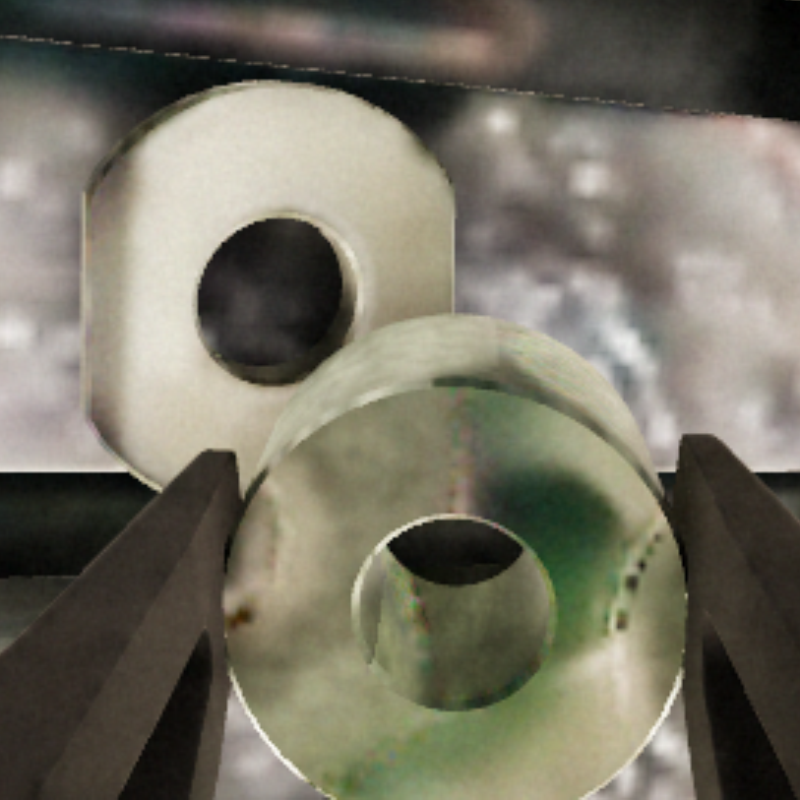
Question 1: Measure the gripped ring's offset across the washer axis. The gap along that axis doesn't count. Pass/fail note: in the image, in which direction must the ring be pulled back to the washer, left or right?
Left
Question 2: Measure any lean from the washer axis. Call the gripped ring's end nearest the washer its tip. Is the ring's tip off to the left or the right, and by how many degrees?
The right, 21°
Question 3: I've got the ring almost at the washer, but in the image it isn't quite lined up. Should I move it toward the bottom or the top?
top
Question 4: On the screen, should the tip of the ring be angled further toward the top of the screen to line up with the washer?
No
